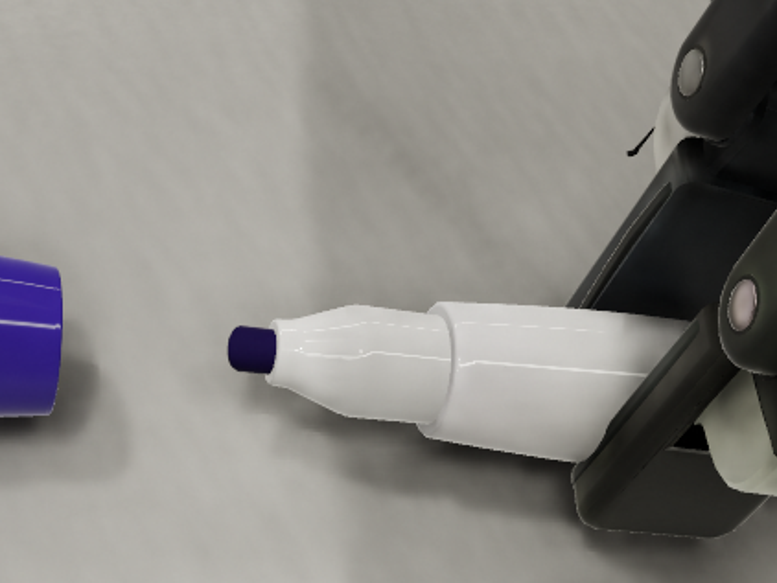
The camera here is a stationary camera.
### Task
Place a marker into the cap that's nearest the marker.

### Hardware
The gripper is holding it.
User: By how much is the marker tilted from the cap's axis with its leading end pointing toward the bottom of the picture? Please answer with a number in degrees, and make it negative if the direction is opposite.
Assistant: -1.3
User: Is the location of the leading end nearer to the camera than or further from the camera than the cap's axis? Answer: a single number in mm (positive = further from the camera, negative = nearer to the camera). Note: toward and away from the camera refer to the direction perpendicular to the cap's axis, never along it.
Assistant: -3.3
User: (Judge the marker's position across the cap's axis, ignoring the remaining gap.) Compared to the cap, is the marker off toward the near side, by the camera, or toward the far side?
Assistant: Toward the near side, 3.3 mm.
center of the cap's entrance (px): [52, 341]
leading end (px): [224, 346]
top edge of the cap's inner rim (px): [56, 276]
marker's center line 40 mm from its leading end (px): [588, 387]
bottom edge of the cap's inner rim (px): [49, 405]
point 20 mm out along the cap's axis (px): [268, 359]
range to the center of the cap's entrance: 16.3 cm
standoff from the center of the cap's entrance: 15.0 mm
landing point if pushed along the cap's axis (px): [57, 331]
